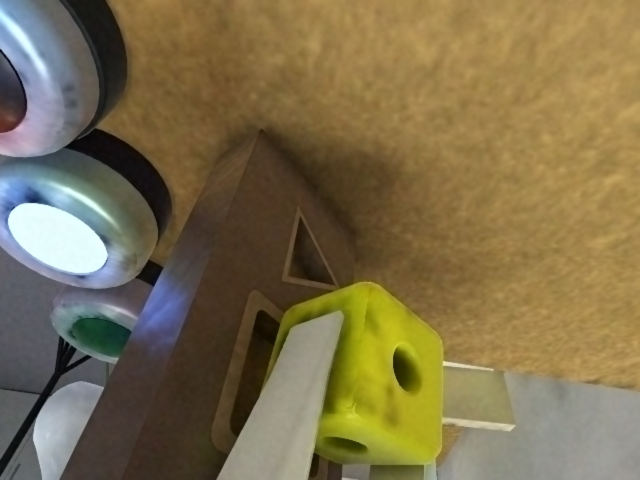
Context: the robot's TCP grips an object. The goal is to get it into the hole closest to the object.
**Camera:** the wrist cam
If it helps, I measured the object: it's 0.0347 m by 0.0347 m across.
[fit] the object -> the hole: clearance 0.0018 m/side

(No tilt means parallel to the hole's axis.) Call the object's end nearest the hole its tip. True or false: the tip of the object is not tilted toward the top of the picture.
False

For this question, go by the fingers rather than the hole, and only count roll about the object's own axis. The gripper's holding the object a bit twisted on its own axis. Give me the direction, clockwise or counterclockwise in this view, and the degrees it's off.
Counterclockwise, 2°

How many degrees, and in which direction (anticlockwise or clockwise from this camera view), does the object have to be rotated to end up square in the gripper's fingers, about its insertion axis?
2°, clockwise

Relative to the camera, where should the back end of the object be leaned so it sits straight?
Away from the camera
